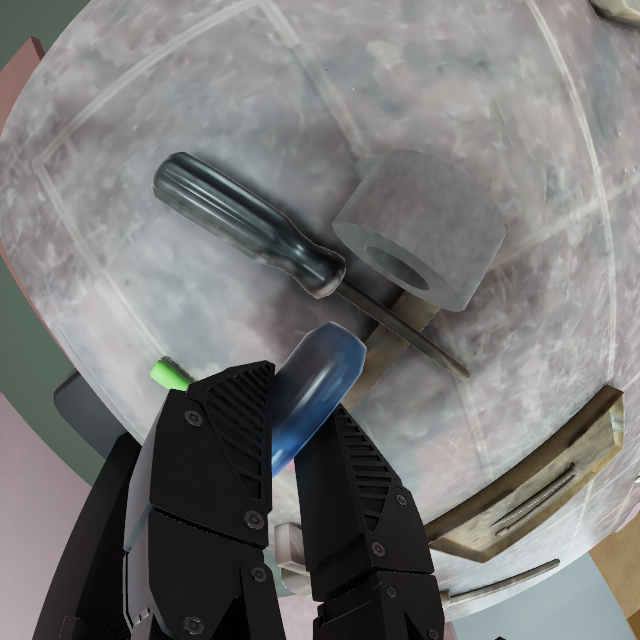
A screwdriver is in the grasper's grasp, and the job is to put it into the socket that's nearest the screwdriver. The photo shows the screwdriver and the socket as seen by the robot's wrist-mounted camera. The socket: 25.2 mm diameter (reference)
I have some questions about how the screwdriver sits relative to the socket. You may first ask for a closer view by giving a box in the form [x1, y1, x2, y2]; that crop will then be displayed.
[280, 160, 590, 470]
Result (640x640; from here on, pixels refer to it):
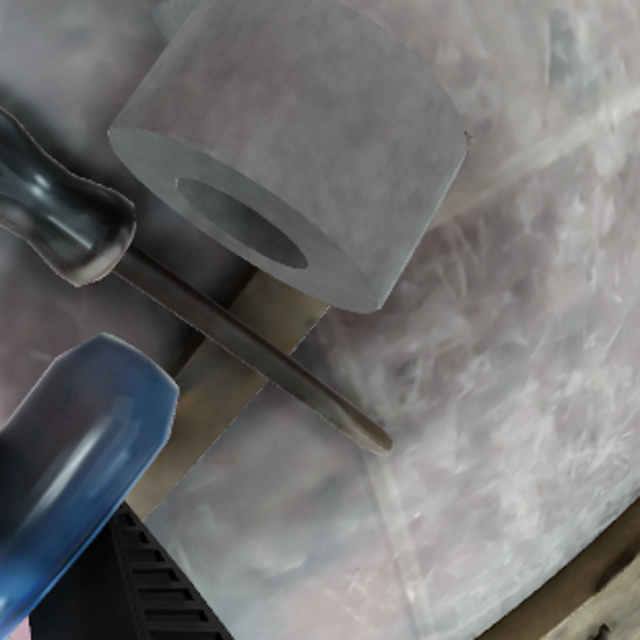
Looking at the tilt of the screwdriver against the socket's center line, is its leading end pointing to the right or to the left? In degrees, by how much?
3 deg right
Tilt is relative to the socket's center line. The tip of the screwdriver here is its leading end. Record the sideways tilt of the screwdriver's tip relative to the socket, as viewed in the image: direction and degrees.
Right, 3°
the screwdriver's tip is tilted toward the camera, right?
yes
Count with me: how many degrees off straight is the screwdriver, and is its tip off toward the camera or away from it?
9 degrees, toward the camera.
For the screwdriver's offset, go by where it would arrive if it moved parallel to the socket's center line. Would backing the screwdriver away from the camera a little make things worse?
Yes
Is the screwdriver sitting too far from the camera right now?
Yes
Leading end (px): (145, 354)
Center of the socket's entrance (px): (241, 224)
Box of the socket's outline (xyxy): [175, 177, 307, 269]
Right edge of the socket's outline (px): (306, 268)
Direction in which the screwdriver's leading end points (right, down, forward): [0.58, -0.79, -0.20]
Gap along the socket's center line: 2.60 cm
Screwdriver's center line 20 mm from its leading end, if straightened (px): (77, 455)
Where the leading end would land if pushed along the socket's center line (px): (232, 223)
